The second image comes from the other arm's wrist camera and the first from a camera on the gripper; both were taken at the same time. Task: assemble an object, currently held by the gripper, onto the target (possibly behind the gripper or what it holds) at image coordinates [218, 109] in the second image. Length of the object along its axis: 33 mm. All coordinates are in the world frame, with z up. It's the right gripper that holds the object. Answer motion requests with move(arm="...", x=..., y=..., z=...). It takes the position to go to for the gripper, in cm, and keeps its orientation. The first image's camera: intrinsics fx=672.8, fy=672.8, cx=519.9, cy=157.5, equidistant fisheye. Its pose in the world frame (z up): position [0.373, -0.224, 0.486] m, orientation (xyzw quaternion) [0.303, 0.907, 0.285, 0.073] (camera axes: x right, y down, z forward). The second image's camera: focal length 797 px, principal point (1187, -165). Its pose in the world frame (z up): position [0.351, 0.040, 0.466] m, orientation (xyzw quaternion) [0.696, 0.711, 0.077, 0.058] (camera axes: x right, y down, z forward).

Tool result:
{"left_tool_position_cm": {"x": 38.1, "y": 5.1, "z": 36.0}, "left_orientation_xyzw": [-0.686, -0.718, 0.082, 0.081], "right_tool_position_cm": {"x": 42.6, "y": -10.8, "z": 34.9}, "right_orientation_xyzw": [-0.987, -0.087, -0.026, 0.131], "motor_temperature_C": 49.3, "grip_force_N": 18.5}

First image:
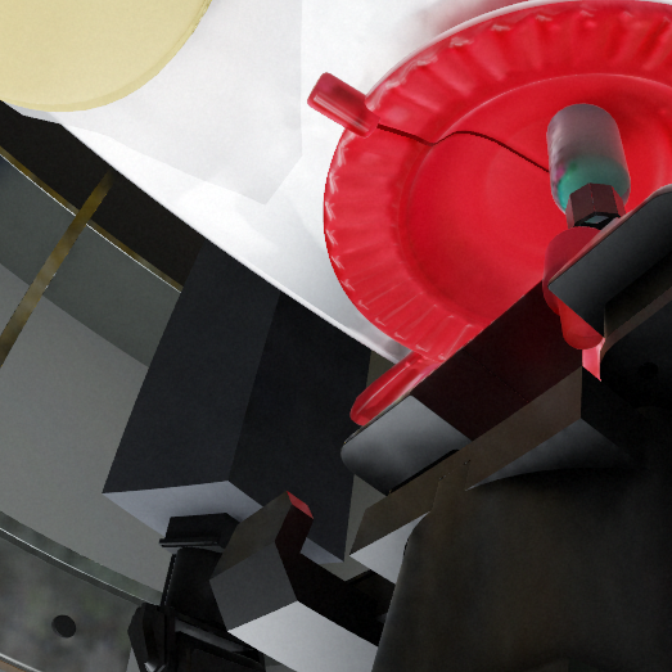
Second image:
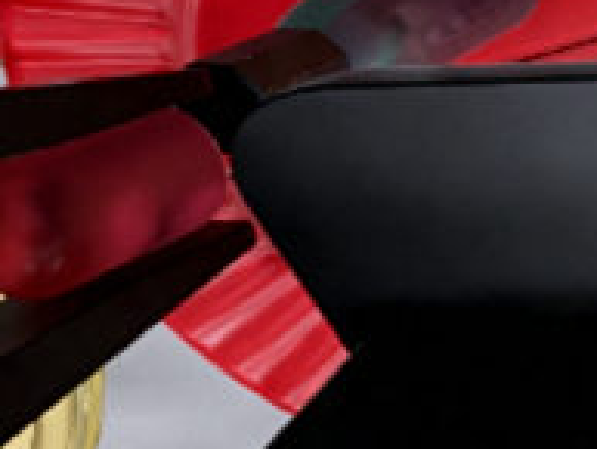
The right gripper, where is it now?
{"x": 42.6, "y": -10.8, "z": 34.9}
